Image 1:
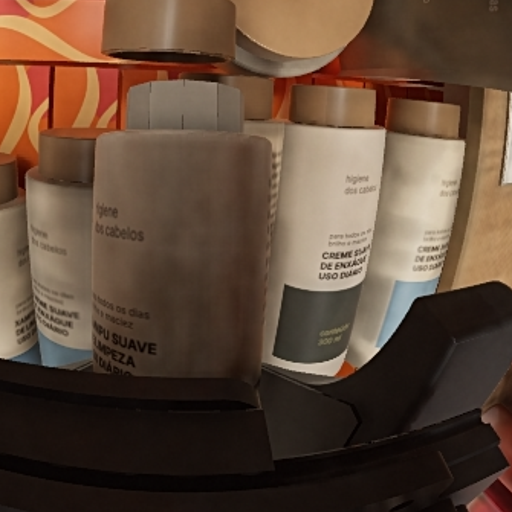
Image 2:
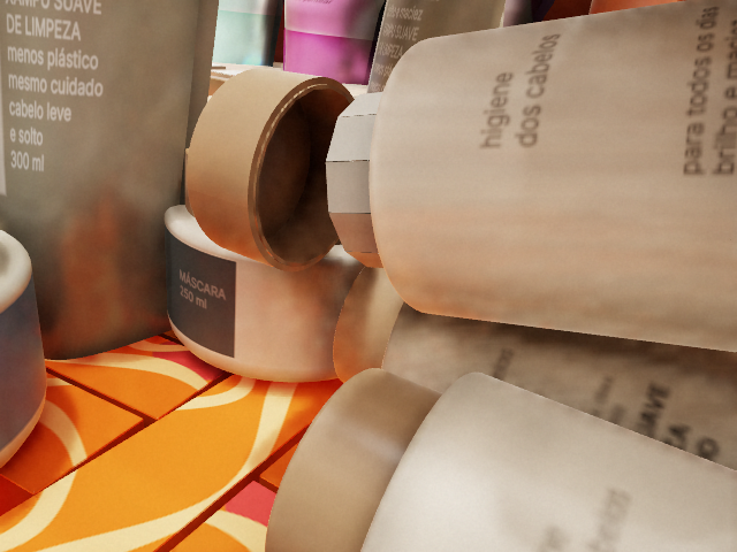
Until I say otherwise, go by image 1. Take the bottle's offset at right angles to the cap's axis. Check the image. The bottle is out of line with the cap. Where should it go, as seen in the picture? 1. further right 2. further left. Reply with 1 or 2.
2
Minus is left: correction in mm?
-6.4 mm
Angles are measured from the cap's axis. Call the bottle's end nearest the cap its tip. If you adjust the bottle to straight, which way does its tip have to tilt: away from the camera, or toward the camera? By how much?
Toward the camera, 13 degrees
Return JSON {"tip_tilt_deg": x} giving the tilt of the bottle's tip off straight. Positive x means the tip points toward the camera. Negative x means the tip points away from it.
{"tip_tilt_deg": -13}
